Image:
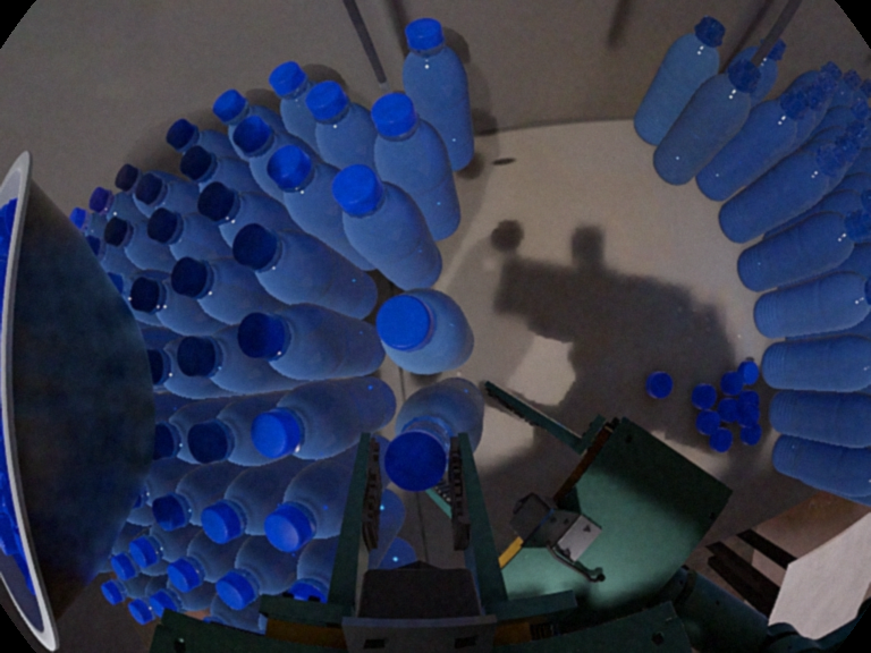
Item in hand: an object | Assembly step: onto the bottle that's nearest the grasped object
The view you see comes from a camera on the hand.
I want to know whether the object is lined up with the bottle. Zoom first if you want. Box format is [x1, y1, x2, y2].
[360, 390, 480, 510]
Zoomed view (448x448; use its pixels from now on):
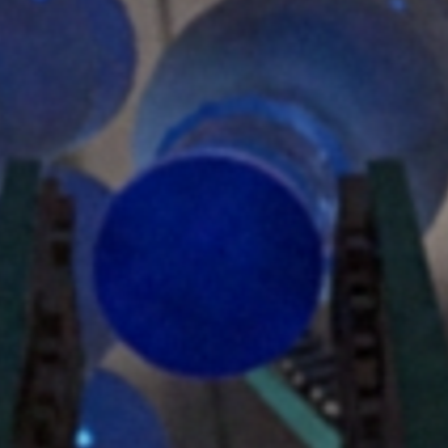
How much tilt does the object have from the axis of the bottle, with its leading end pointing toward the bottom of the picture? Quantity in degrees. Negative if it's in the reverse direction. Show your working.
Leading end at (208, 256)
10 mm back along its center line: (208, 266)
If it were straight, that would be at (192, 277)
The difference has a component of 11.6 px toward the top of the picture
At about 7.68 px/mm, that's 11.6 / 7.68 = 1.5 mm
Its back end leans asin(1.5 / 10) = 9° that way, so its leading end points toward the bottom of the picture
So: 9
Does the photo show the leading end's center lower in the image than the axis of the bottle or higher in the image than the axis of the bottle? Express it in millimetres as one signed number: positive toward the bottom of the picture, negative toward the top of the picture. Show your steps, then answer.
Leading end at (208, 256), bottle at (231, 225)
Gap along the axis ≈ 6.3 mm
Pushed straight on, it lands at (217, 244)
Its miss has a component of 20.1 px toward the bottom of the picture
Scale that way ≈ 7.09 px/mm
Offset = 20.1 / 7.09 = 2.8 mm
So: 2.8
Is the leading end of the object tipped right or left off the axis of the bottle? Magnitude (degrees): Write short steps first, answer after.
Leading end at (208, 256)
10 mm back along its center line: (208, 266)
If it were straight, that would be at (192, 277)
The difference has a component of 15.9 px right
At about 8.03 px/mm, that's 15.9 / 8.03 = 2.0 mm
Its back end leans asin(2.0 / 10) = 12° that way, so its leading end points left
So: 12 degrees left
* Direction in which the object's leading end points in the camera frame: [-0.06, 0.25, 0.97]
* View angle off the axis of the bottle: 18 degrees
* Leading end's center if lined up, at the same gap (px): (222, 236)
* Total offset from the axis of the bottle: 3.4 mm
